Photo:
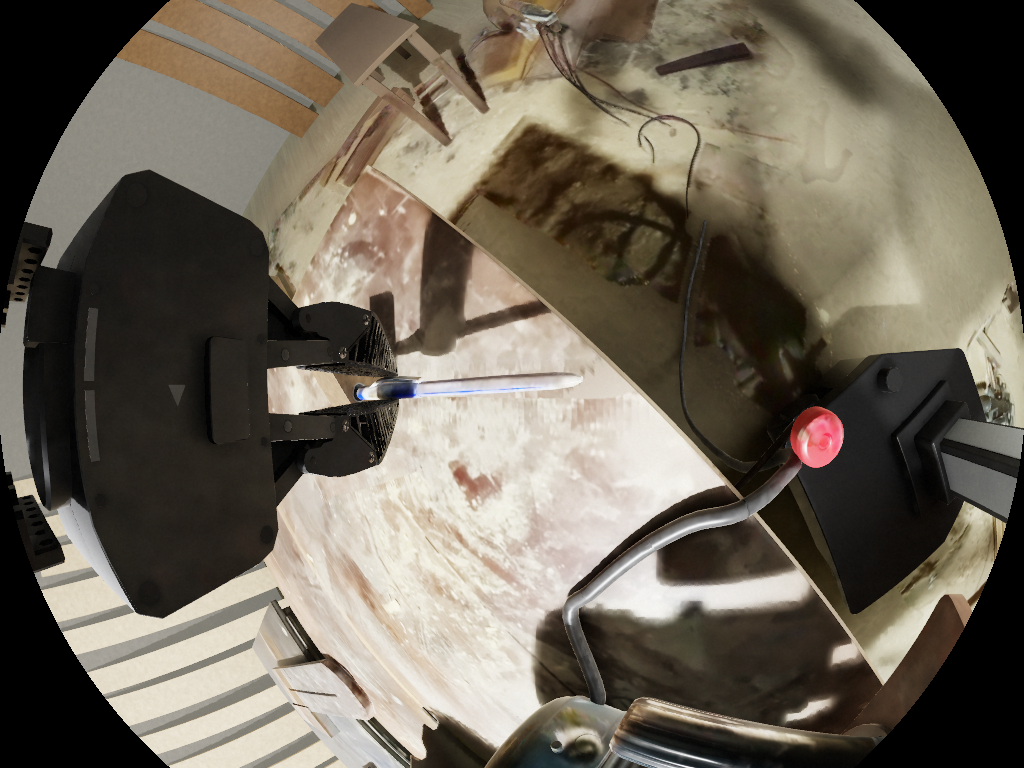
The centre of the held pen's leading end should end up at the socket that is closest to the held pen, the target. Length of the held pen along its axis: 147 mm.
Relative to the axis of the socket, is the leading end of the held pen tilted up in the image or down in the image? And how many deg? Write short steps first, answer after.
Leading end at (361, 392)
50 mm back along its center line: (410, 390)
If it were straight, that would be at (418, 390)
The difference has a component of 0.7 px up in the image
At about 1.86 px/mm, that's 0.7 / 1.86 = 0.4 mm
Its rear end leans asin(0.4 / 50) = 0° that way
Final answer: 0 degrees
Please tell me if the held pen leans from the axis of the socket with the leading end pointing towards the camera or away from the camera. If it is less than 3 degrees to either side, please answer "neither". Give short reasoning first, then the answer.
Leading end at (361, 392)
50 mm back along its center line: (410, 390)
If it were straight, that would be at (418, 390)
The difference has a component of 7.8 px towards the camera
At about 1.24 px/mm, that's 7.8 / 1.24 = 6.3 mm
Its rear end leans asin(6.3 / 50) = 7° that way, so its leading end points away from the camera
Final answer: away
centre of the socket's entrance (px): (360, 392)
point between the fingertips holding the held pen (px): (391, 388)
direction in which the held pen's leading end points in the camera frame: [-0.83, 0.05, 0.56]
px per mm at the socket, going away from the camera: 1.2
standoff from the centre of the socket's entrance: 2.4 mm
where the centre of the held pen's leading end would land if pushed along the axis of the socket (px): (358, 392)
